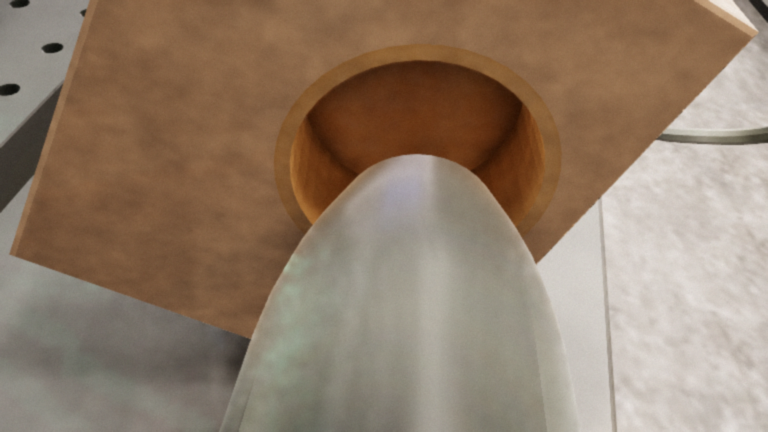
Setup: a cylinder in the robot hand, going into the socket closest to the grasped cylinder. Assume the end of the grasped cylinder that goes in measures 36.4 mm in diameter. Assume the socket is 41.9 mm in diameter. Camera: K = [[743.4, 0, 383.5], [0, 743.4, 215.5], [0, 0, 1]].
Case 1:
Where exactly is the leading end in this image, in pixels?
(418, 218)

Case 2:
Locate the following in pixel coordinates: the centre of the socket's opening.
(417, 174)

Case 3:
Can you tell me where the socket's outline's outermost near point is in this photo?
(411, 60)

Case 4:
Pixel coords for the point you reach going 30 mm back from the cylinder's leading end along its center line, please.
(408, 348)

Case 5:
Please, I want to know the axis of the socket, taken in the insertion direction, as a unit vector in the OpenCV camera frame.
[0.01, -0.64, 0.77]

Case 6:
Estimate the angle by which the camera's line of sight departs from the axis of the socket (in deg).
37 deg

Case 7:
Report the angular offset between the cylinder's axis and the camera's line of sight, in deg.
34 deg

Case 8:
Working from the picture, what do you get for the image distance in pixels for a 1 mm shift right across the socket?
6.1

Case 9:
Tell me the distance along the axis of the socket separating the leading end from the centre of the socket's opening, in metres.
0.0066 m

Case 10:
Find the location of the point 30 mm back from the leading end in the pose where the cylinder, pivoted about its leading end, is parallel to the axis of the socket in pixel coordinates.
(425, 367)

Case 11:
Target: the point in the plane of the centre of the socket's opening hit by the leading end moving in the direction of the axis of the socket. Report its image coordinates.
(417, 192)

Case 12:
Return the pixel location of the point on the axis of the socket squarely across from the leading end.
(418, 200)

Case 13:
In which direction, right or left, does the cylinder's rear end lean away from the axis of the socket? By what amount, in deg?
Left, 4 deg

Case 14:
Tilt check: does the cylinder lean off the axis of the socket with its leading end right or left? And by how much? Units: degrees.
Right, 4 deg

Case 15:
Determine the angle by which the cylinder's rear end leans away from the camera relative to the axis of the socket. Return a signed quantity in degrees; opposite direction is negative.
-7

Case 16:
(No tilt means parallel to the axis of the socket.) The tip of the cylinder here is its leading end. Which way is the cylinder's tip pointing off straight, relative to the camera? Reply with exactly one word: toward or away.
away

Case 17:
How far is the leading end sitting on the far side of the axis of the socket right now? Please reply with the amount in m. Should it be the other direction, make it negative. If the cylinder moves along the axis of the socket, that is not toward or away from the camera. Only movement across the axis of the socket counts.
0.0038

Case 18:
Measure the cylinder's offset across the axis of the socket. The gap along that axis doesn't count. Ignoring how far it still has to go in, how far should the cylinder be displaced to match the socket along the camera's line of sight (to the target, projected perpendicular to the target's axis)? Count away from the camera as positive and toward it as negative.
-3.8 mm
